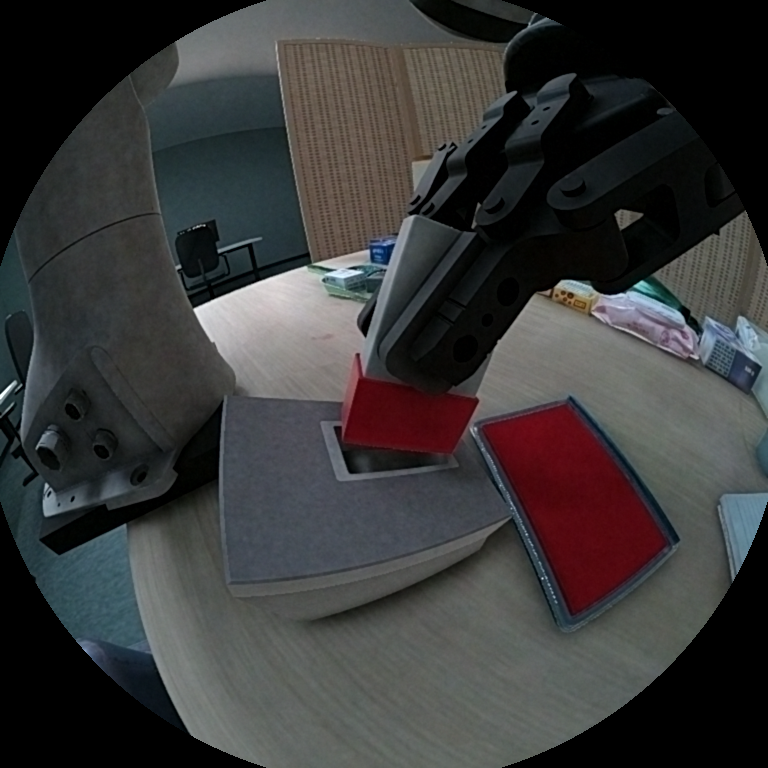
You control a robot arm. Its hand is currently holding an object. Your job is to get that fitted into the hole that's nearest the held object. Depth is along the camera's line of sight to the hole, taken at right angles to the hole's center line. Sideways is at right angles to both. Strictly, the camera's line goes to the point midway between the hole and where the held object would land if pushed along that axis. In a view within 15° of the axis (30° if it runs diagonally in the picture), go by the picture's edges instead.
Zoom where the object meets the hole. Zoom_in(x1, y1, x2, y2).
zoom_in(260, 340, 450, 530)
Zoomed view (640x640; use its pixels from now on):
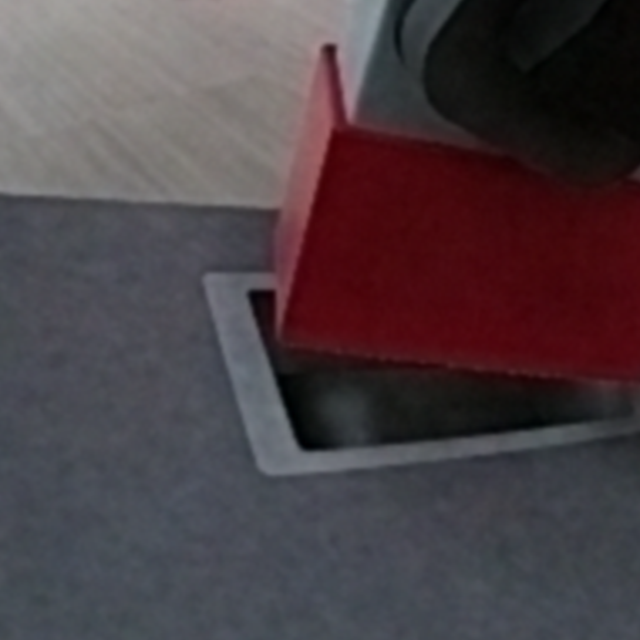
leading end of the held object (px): (459, 310)
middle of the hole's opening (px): (450, 358)
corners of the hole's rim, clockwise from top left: (244, 288), (557, 287), (638, 415), (299, 453)
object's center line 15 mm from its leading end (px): (507, 185)
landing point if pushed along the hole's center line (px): (440, 344)
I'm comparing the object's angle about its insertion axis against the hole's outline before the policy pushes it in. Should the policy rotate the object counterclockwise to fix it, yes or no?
Yes.
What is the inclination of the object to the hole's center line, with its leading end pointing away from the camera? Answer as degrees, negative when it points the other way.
-4
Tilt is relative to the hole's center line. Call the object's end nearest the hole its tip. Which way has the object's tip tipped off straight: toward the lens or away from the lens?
Toward the lens, by 4°.
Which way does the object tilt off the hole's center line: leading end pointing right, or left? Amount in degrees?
right, 7 degrees
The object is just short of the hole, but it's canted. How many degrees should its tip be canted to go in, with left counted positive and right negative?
+7°
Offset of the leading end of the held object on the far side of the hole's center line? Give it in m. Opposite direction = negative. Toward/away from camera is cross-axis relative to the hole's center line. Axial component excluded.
+0.0012
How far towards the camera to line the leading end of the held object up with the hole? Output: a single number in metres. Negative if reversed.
+0.0012
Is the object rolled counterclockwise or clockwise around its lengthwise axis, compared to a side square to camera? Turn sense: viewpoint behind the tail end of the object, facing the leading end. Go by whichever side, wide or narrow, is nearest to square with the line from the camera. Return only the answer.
counterclockwise
